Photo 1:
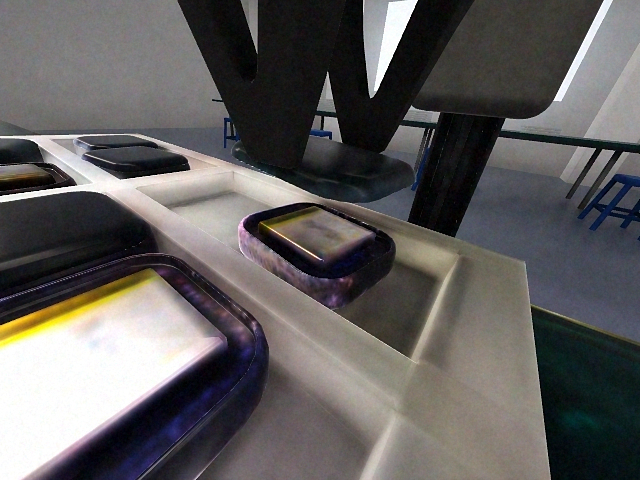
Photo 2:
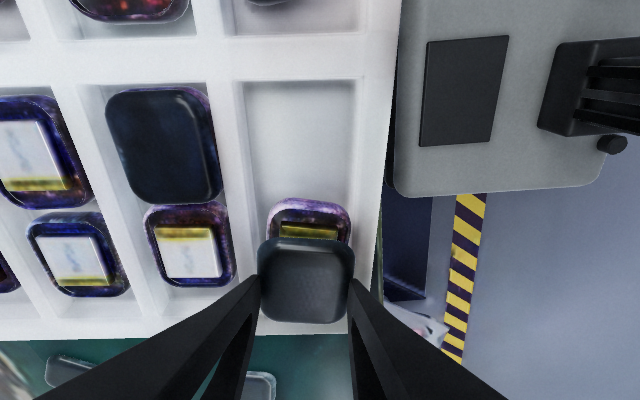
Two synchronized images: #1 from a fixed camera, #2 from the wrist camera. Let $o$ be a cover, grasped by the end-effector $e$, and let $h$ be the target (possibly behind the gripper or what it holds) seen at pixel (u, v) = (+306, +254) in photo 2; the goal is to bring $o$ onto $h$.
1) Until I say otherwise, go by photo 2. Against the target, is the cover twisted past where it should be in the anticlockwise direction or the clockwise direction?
anticlockwise
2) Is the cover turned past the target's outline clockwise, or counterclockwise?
counterclockwise
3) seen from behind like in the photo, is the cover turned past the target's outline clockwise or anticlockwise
anticlockwise
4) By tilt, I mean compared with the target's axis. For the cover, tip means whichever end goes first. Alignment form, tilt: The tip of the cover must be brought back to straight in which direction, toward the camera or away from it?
The tip must be brought back 3.6° away from the camera.
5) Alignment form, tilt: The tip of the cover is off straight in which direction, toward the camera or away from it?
The tip is off straight by 3.6° toward the camera.
